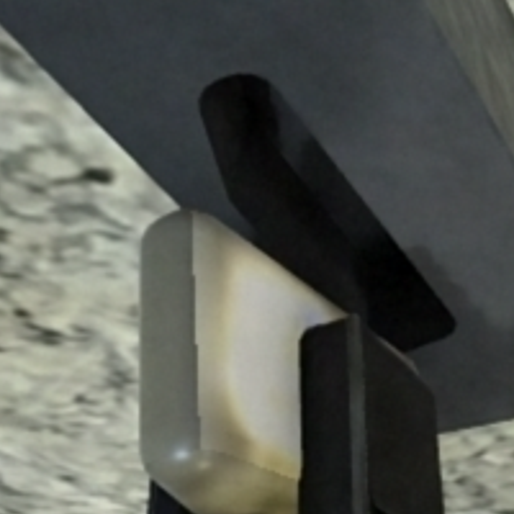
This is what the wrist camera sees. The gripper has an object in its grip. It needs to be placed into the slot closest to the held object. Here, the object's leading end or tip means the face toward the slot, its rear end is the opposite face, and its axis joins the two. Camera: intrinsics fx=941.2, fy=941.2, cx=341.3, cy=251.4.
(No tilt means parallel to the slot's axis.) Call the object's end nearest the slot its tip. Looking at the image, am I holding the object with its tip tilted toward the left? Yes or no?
Yes
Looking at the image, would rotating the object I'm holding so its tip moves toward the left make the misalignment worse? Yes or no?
Yes
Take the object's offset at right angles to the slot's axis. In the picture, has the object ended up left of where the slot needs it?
Yes
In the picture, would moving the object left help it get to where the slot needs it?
No
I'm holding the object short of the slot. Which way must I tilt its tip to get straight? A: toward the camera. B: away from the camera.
B
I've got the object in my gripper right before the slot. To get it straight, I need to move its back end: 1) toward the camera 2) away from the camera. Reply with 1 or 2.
1
